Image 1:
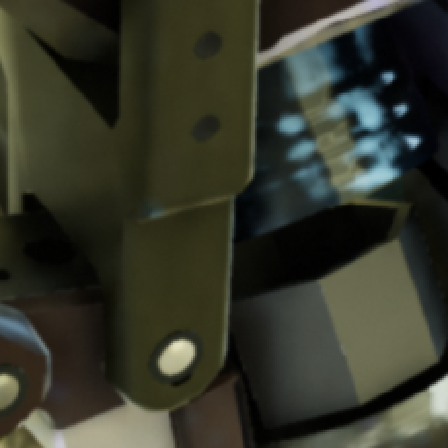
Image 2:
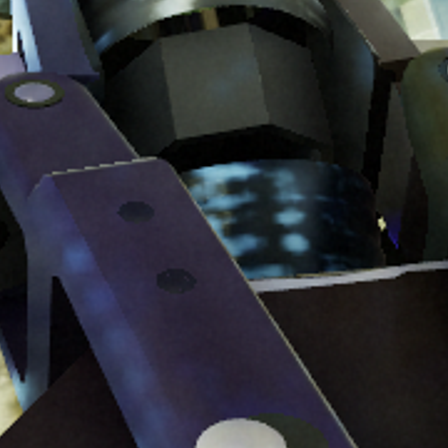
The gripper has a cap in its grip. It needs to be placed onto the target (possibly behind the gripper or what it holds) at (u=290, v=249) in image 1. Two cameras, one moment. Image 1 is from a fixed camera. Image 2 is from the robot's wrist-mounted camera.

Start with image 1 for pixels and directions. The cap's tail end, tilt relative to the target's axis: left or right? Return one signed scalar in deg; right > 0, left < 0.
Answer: -3
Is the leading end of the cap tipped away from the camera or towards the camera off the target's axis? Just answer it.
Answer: towards
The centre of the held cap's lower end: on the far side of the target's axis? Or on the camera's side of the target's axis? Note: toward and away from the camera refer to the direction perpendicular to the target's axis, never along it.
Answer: camera's side
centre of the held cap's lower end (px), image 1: [294, 203]
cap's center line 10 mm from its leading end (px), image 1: [258, 113]
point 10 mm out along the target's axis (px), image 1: [260, 161]
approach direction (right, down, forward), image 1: [0.30, 0.91, 0.29]
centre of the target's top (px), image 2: [227, 189]
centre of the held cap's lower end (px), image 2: [231, 215]
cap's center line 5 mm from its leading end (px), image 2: [236, 257]
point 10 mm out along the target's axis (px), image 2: [241, 264]
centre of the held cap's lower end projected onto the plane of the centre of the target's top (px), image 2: [224, 175]
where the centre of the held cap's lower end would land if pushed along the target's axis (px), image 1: [310, 250]
